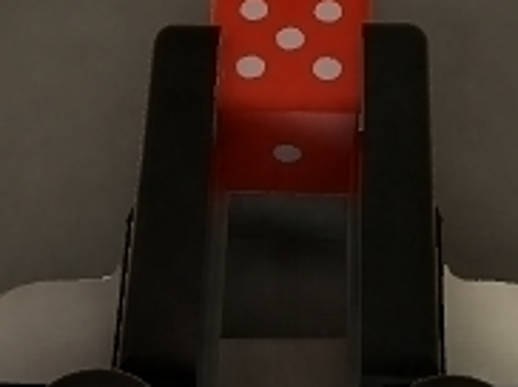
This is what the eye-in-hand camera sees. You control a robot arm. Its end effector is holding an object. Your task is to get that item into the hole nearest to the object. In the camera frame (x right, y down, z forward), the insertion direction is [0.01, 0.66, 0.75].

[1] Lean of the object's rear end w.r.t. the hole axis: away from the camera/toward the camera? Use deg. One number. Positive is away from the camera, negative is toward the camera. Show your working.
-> Leading end at (289, 136)
10 mm back along its center line: (290, 74)
If it were straight, that would be at (287, 75)
The difference has a component of 1.0 px away from the camera
At about 8.24 px/mm, that's 1.0 / 8.24 = 0.1 mm
Its rear end leans asin(0.1 / 10) = 1° that way, so its leading end points toward the camera
So: +1
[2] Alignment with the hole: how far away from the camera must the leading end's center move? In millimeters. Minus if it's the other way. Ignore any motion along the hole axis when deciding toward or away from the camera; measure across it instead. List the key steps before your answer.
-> Leading end at (289, 136), hole at (291, 263)
Gap along the axis ≈ 18.8 mm
Pushed straight in, it lands at (294, 238)
Its miss has a component of 25.5 px away from the camera
Scale that way ≈ 7.93 px/mm
Offset = 25.5 / 7.93 = 3.2 mm
So: -3.2
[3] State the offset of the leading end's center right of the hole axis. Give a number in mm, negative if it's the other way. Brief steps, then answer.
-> Leading end at (289, 136), hole at (291, 263)
Gap along the axis ≈ 18.8 mm
Pushed straight in, it lands at (294, 238)
Its miss has a component of 3.7 px right
Scale that way ≈ 9.22 px/mm
Offset = 3.7 / 9.22 = 0.4 mm
So: +0.4
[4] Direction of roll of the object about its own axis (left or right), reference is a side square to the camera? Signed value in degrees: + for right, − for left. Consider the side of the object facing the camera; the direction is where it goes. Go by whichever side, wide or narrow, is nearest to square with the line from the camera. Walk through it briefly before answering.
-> Across its leading end, its midline runs from (214, 134) to (365, 138)
Square to the camera, that would run from (213, 136) to (365, 137)
So it's rolled about 2° left
So: -2
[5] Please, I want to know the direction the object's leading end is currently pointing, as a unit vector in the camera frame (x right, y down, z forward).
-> [-0.01, 0.67, 0.74]
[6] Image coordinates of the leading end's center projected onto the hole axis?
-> (286, 163)
